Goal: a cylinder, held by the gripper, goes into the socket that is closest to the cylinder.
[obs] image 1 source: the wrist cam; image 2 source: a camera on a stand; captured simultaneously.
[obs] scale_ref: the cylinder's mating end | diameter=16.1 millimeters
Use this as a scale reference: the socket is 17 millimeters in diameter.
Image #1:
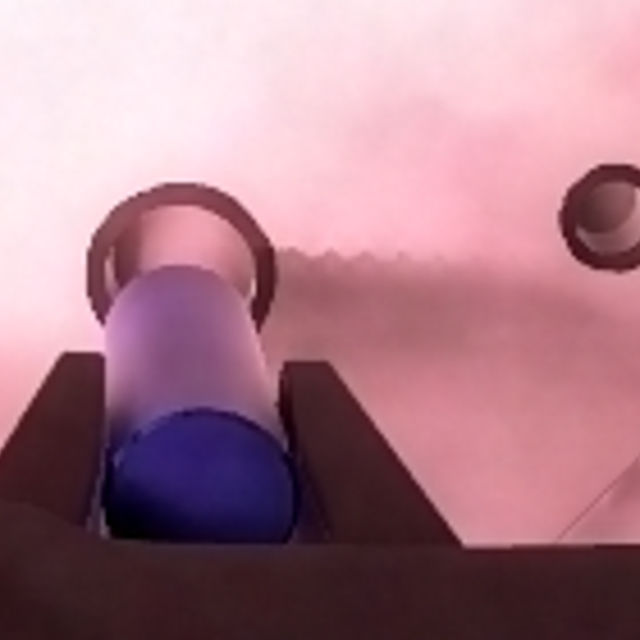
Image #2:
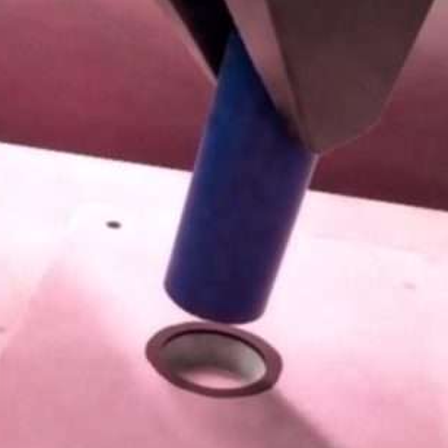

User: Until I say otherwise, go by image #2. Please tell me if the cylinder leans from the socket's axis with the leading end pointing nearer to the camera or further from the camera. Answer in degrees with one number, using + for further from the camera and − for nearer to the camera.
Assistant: 1
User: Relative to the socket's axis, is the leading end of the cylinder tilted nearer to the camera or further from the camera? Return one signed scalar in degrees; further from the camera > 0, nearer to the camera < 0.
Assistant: 1
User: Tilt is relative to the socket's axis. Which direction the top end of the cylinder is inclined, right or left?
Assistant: It is inclined to the right.
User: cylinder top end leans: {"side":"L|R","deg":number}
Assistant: {"side":"R","deg":7}
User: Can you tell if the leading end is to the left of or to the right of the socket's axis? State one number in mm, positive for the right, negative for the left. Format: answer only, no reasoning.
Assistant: -1.6
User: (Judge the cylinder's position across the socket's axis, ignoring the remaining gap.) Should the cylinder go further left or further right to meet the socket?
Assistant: right
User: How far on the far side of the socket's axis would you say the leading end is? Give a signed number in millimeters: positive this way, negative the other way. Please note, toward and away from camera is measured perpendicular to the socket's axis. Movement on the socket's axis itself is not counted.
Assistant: -2.2
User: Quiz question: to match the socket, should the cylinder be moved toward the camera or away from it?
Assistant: Away from it
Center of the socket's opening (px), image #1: (180, 277)
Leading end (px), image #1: (178, 335)
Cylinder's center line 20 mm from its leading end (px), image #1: (186, 391)
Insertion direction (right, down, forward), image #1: [0.07, -0.16, 0.98]
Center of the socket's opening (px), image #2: (214, 357)
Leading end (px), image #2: (214, 296)
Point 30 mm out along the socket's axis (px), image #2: (244, 183)
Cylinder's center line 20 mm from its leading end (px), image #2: (250, 178)
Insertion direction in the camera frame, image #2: [-0.12, 0.88, 0.46]
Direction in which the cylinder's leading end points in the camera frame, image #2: [-0.23, 0.84, 0.49]
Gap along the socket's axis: 12.1 mm
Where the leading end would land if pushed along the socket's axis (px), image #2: (202, 362)
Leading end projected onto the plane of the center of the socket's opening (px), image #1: (185, 299)
